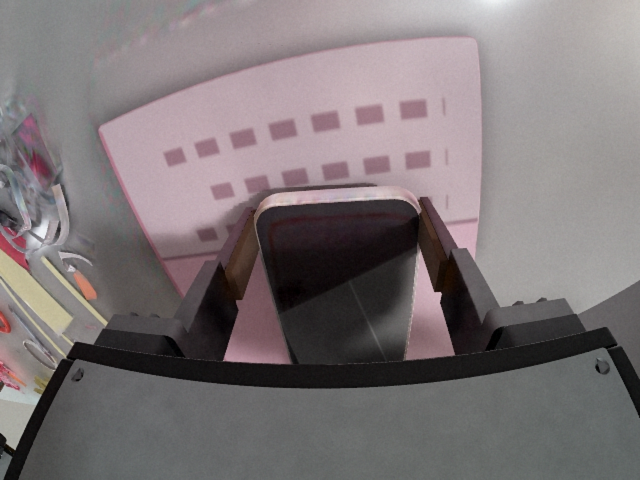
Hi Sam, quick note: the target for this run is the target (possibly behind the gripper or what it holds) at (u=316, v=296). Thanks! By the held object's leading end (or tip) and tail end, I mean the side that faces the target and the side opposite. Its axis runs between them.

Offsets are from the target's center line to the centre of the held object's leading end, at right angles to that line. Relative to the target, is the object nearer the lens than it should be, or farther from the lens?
Nearer

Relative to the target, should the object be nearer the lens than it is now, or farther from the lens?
Farther

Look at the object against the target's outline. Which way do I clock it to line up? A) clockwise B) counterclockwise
B

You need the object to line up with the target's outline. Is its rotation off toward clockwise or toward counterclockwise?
It's off toward clockwise.

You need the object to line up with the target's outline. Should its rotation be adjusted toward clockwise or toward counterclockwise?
It should be adjusted toward counterclockwise.

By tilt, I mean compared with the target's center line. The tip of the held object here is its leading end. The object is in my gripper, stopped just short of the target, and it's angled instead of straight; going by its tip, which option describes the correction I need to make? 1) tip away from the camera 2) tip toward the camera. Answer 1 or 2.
2

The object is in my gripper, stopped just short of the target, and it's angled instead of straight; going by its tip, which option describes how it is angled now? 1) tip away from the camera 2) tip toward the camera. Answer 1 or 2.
1

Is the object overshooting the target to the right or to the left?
right

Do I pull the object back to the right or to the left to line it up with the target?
left

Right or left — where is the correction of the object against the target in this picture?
Left
